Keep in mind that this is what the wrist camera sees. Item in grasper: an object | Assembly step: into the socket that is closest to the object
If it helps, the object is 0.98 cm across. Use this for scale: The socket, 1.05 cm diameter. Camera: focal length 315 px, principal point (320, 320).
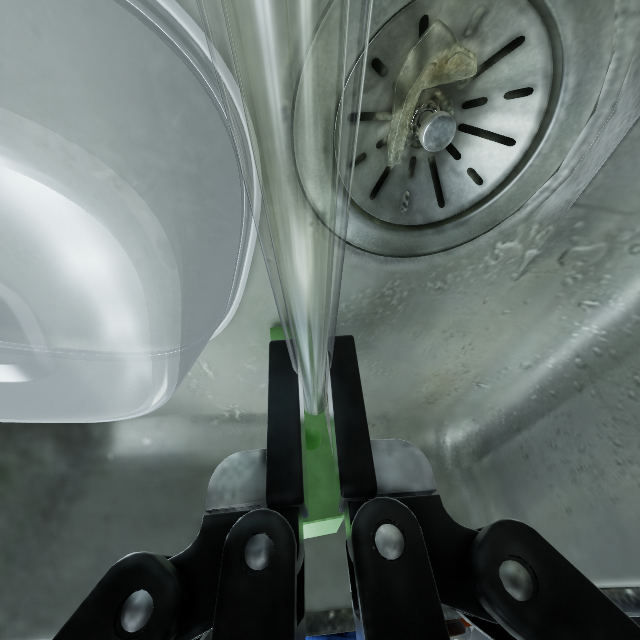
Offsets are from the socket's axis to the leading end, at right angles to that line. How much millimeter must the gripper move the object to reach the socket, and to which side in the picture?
1.5 mm to the left
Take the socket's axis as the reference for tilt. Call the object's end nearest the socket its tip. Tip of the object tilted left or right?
Right
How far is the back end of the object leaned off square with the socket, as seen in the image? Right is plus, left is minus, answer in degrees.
-1.5°
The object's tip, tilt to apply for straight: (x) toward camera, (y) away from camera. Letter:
x
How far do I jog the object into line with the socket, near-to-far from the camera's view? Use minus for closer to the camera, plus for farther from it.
-1.7 mm
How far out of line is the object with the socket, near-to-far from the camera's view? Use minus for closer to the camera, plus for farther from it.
+1.7 mm
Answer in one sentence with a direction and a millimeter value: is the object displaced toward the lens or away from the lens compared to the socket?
It is displaced 1.7 mm away from the lens.
